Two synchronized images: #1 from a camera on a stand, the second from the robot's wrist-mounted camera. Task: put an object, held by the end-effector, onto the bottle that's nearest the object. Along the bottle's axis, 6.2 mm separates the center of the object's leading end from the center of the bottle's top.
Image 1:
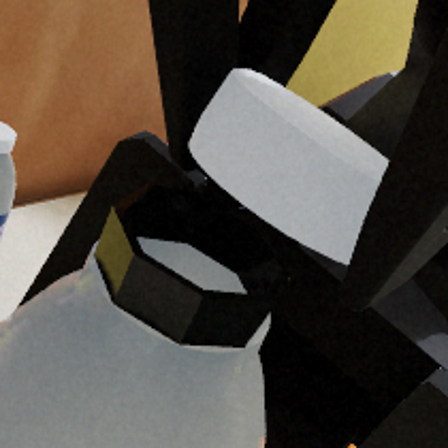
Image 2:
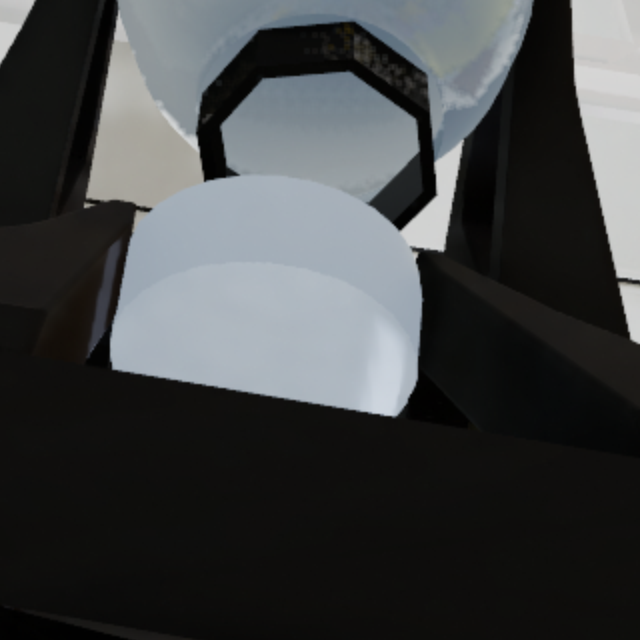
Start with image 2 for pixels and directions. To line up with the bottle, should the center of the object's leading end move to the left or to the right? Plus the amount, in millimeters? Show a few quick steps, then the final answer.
Leading end at (271, 277), bottle at (316, 164)
Gap along the axis ≈ 6.2 mm
Pushed straight on, it lands at (274, 242)
Its miss has a component of 35.9 px to the left
Scale that way ≈ 9.83 px/mm
Offset = 35.9 / 9.83 = 3.7 mm
=> 3.7 mm right
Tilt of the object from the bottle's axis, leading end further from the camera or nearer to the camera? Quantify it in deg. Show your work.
If it were straight, the object would be seen about 36° from end-on
It's seen about 49° from end-on
Its back end leans 49 - 36 = 13° further from the camera, so its leading end points nearer to the camera
=> 13 degrees nearer
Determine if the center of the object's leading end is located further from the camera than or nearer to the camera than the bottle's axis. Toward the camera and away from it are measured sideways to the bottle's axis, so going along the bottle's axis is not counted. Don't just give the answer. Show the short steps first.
Image 2: leading end at (271, 277), bottle at (316, 164)
Image 1: leading end at (283, 202), bottle at (206, 240)
Let g be the gap along the axis, d the offset away from image 2's camera, and s the offset to the right in image 2
s ≈ -3.7 mm
In image 2 it looks 11.6 mm out along the axis: 0.53 g + 0.85 d + 0.02 s = 11.6
In image 1 it looks 9.3 mm out along the axis: 0.87 g + 0.46 d + 0.17 s = 9.3
Solving: g = 6.2 mm, d = 9.9 mm
=> further
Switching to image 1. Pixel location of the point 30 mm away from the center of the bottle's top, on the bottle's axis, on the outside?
(313, 28)
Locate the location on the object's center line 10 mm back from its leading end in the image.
(324, 139)
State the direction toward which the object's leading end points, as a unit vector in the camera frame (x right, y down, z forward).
[-0.55, 0.77, 0.33]
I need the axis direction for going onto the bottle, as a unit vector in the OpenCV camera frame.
[-0.45, 0.71, 0.54]
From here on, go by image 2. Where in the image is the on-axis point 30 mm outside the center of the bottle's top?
(305, 349)
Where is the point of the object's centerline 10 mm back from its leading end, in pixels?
(263, 357)
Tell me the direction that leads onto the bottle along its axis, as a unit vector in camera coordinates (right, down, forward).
[0.08, -0.49, 0.87]
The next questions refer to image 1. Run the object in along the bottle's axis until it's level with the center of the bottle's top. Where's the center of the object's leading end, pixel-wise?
(263, 238)
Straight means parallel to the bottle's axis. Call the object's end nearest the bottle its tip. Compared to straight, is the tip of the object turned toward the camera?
Yes
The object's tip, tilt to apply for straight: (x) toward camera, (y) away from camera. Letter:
y
